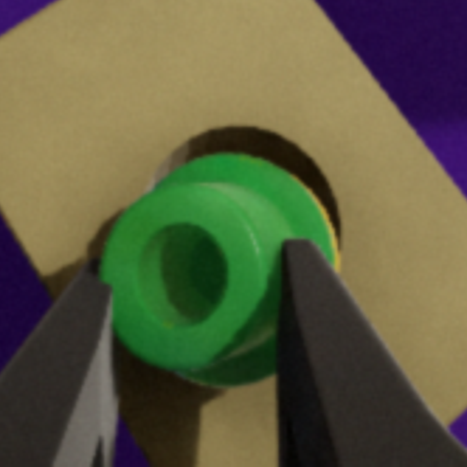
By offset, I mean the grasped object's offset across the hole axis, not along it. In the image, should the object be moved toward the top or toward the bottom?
Top
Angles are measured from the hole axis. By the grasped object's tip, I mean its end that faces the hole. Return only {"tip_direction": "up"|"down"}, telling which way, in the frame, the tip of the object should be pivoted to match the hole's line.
{"tip_direction": "down"}
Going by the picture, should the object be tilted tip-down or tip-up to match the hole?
tip-down
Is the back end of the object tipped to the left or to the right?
left
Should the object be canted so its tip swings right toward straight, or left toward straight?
Left
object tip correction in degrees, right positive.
-15
